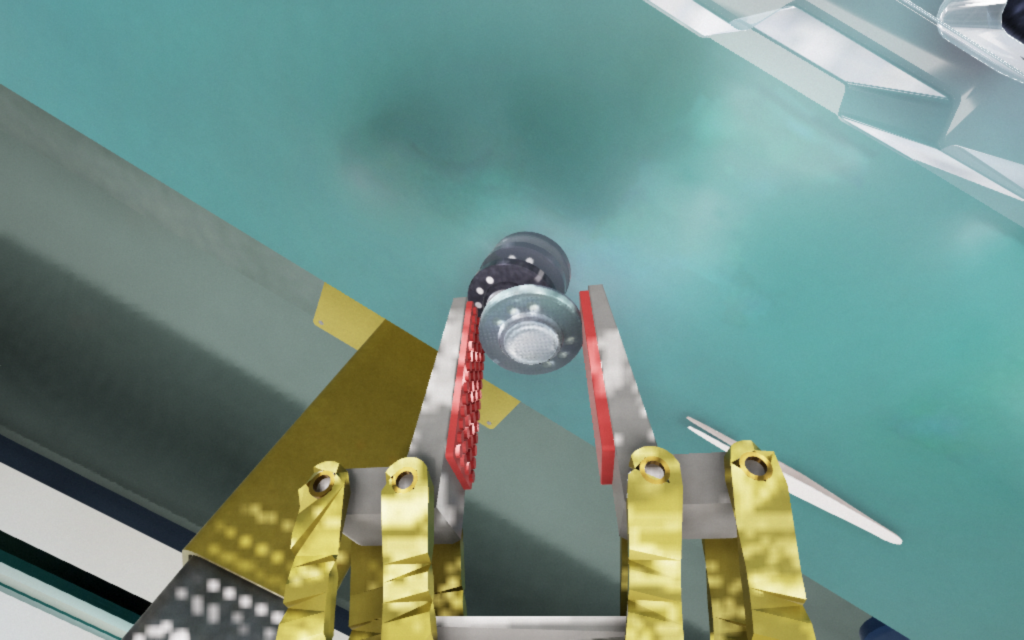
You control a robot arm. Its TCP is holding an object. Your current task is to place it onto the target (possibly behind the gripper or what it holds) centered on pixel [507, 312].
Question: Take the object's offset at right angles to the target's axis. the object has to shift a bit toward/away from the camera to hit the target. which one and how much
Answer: away, 5.7 mm
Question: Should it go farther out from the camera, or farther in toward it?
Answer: Farther out from the camera, 5.7 mm.
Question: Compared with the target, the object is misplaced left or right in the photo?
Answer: Right
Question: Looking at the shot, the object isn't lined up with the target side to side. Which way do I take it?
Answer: Left
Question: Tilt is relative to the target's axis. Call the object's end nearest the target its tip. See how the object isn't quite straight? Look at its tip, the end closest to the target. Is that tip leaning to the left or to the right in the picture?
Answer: Left
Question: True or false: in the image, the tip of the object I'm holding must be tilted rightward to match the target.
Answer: True
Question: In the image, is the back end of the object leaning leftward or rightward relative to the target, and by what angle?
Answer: Rightward, 11°
